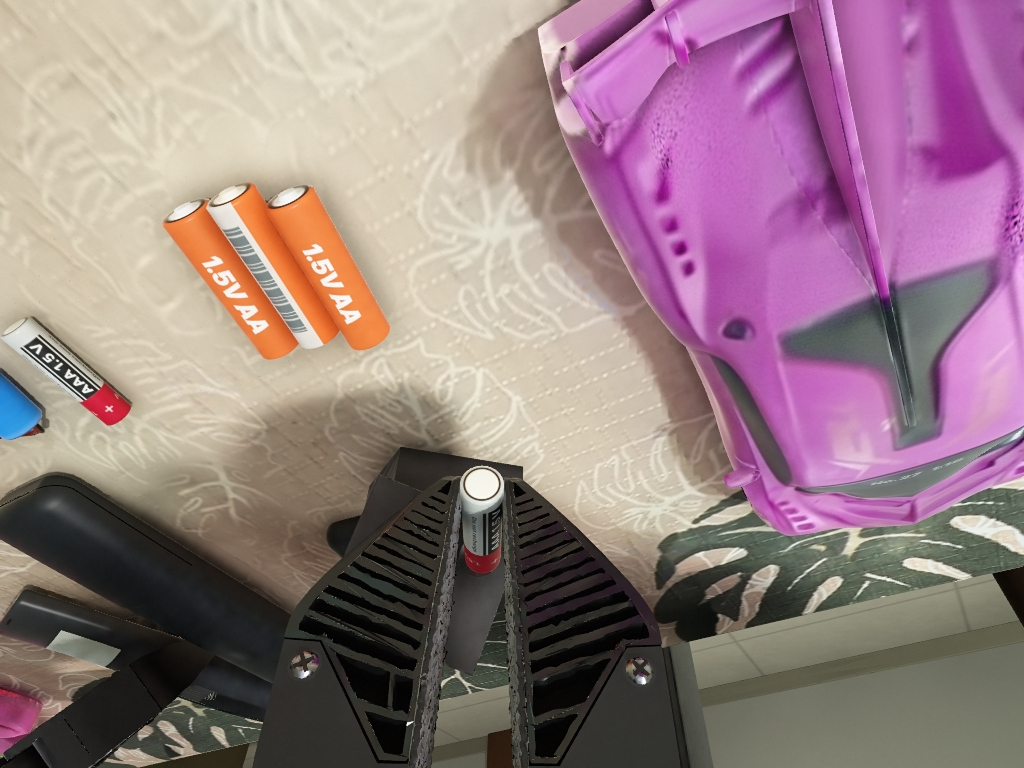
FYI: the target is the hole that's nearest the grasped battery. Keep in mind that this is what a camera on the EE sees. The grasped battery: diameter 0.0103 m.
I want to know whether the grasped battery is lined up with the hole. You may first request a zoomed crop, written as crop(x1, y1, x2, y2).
crop(400, 480, 570, 650)
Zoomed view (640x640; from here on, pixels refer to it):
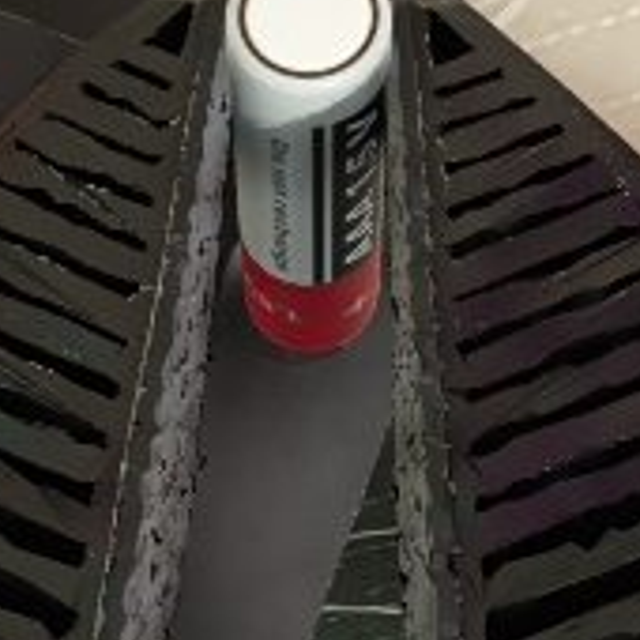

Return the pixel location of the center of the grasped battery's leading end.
(311, 293)

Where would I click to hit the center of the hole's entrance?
(295, 288)

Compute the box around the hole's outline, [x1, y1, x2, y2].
[223, 214, 367, 364]

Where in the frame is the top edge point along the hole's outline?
(296, 214)

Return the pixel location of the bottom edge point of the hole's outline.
(294, 364)

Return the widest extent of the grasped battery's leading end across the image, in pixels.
131 px

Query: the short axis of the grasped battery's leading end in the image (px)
125 px

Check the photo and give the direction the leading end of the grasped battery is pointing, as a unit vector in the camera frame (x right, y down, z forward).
[-0.03, 0.61, 0.79]

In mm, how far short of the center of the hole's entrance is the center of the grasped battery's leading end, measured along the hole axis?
Hard to tell when looking along the axis: probably 3 to 24 mm. A look from the side would help.

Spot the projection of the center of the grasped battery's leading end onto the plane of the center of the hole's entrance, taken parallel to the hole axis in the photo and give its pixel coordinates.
(317, 285)

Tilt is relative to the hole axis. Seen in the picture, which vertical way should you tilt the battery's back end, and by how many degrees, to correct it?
Down, 25°

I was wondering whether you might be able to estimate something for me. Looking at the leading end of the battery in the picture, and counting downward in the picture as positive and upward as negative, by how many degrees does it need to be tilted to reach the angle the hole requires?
-25°

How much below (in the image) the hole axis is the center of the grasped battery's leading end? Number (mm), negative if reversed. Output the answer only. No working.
0

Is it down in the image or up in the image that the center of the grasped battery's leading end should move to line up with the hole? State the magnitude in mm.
0 mm

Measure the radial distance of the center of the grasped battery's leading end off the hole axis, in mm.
2 mm
